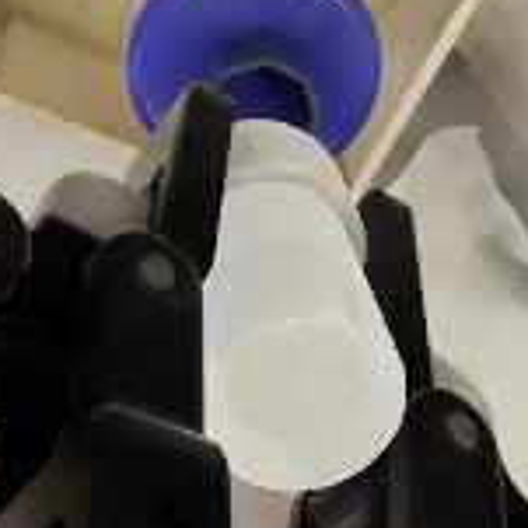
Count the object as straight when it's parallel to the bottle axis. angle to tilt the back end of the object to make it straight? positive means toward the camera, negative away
-5.4°
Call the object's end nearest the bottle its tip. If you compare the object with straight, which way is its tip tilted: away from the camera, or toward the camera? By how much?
Away from the camera, 5.4 degrees
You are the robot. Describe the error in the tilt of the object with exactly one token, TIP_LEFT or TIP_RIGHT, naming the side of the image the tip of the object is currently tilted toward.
TIP_LEFT
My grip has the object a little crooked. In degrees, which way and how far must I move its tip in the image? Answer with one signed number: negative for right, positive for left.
-3.6°
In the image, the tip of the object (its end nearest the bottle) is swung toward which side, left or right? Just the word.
left
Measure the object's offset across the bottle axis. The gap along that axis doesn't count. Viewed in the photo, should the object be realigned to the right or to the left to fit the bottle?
Right
